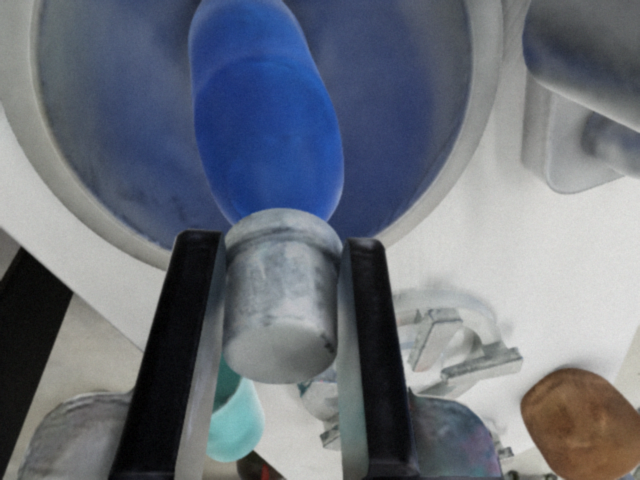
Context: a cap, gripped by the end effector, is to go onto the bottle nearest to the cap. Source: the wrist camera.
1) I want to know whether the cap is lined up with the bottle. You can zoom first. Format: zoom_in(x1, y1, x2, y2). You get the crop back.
zoom_in(150, 90, 500, 440)
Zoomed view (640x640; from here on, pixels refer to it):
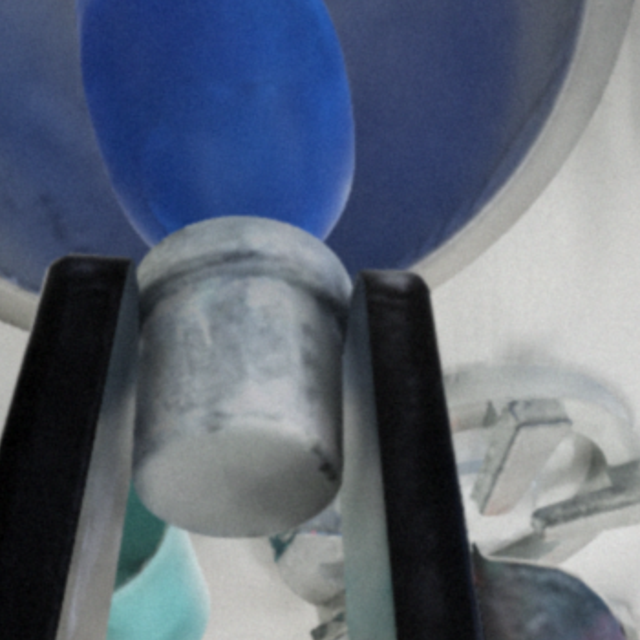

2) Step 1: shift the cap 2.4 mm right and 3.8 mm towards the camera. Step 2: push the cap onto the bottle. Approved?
Not yet. That move goes the wrong way. Swing the cap's rear end 7.8° right, pivoting on its leading end. Shift the cap 2.4 mm right and 3.8 mm away from the camera. Then guide it straight on.

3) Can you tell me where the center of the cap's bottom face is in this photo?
[243, 303]

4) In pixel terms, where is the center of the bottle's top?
[246, 221]

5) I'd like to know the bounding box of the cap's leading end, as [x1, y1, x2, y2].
[130, 213, 352, 376]

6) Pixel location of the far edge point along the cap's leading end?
[258, 376]

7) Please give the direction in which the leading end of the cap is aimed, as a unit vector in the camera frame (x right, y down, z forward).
[-0.05, -0.65, 0.76]

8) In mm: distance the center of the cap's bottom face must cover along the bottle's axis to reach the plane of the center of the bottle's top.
20.9 mm

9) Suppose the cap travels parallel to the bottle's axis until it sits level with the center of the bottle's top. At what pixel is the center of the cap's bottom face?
[224, 202]

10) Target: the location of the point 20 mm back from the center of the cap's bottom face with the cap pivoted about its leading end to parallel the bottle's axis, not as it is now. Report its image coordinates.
[268, 442]

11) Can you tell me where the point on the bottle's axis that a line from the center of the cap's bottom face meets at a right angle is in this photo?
[267, 322]
